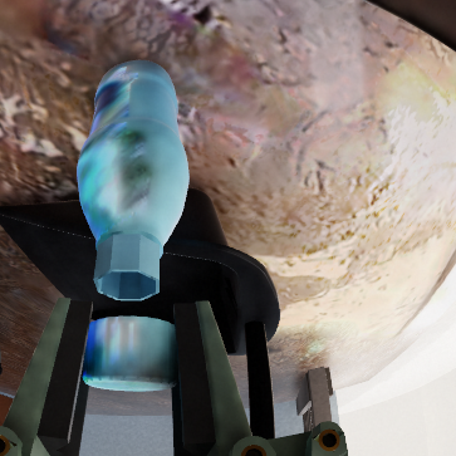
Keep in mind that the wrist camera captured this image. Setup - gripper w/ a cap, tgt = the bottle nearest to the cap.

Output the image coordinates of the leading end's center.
(132, 330)
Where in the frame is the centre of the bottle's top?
(127, 286)
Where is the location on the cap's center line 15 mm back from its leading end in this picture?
(130, 372)
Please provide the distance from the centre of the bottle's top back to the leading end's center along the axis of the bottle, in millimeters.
19.5 mm
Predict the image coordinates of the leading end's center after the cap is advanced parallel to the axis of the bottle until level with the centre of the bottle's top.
(134, 282)
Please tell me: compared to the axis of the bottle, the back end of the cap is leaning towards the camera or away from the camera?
Away
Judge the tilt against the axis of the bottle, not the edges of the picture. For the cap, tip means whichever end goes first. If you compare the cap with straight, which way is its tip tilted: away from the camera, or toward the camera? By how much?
Toward the camera, 4 degrees
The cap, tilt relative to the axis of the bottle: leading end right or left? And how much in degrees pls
Left, 1°
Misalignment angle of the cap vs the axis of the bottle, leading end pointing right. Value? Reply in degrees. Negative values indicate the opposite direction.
-1
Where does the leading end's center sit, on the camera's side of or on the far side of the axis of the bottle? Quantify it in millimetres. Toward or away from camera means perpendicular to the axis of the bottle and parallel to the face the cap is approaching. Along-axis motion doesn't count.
Camera's side, 3.4 mm
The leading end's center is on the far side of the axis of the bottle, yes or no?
No
